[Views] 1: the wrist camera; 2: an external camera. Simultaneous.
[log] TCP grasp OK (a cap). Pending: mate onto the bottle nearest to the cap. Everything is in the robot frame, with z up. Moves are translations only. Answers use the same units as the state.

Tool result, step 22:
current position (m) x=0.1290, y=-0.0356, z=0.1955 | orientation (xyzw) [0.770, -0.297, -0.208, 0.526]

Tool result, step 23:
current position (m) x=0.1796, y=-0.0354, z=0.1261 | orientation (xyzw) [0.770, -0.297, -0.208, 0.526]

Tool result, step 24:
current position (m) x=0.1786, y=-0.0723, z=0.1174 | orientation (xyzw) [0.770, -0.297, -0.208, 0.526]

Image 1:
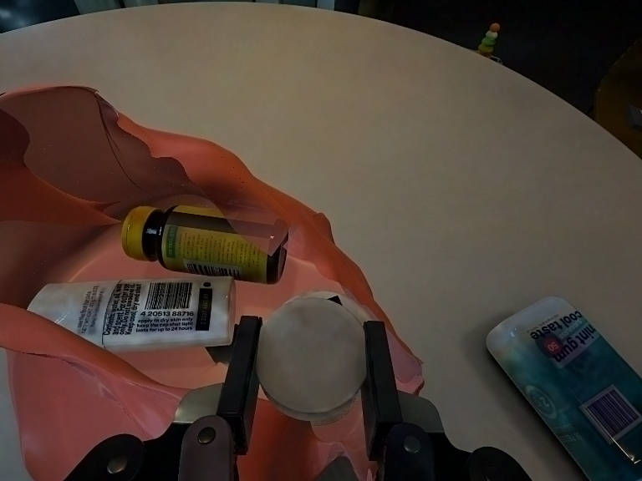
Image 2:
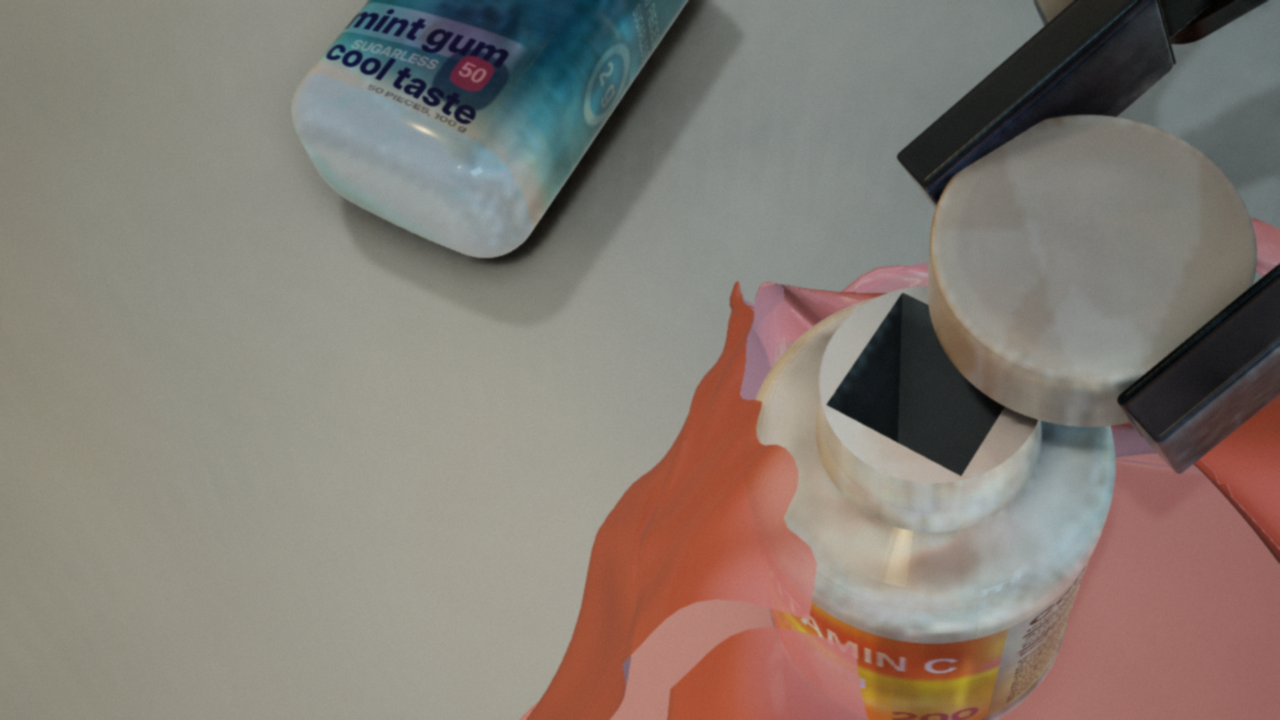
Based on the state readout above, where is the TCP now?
x=0.1786, y=-0.0723, z=0.1174

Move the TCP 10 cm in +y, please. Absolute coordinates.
x=0.1786, y=0.0277, z=0.1174
